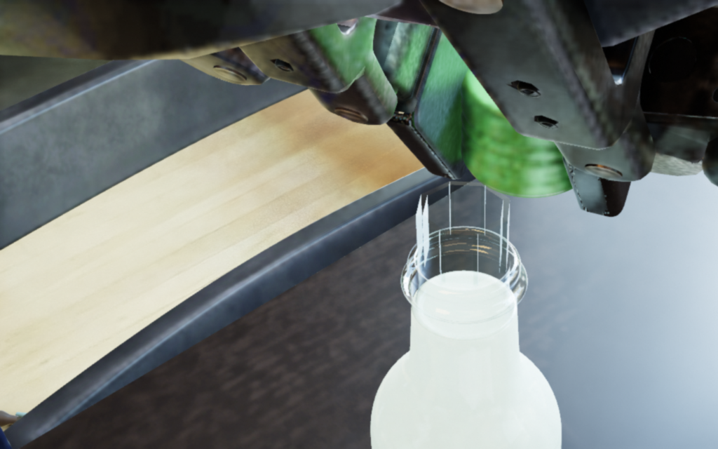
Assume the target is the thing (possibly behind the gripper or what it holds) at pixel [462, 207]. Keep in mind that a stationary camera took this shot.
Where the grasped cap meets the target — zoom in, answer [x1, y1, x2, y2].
[340, 80, 680, 420]
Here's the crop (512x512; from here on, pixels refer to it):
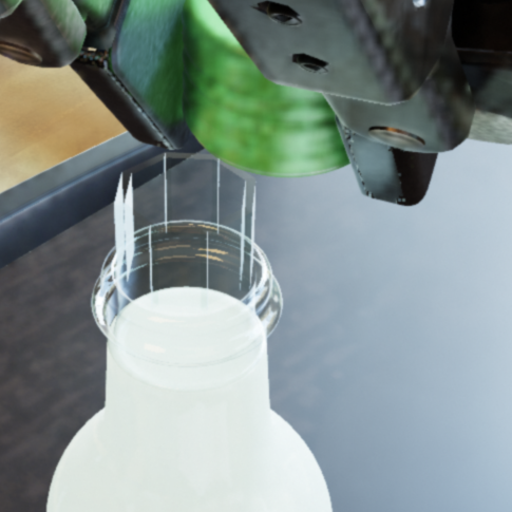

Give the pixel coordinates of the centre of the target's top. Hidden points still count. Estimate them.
(184, 191)

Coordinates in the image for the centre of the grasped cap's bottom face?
(285, 109)

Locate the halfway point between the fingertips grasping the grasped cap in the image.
(294, 97)

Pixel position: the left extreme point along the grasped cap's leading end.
(181, 108)

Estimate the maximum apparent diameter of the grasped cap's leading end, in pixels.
209 px

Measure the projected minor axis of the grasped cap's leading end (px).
136 px

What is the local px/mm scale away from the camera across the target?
4.2

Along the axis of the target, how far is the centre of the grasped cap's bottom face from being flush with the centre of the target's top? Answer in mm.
19.5 mm

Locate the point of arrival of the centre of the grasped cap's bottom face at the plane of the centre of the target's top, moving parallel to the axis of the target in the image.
(279, 233)

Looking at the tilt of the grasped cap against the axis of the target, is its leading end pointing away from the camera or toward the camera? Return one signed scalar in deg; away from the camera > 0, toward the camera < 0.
9

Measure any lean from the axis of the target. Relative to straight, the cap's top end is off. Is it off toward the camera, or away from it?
toward

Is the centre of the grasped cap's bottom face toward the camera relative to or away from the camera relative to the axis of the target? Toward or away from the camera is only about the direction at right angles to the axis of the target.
Toward

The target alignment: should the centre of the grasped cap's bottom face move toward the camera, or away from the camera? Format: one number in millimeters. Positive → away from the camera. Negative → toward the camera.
9.3
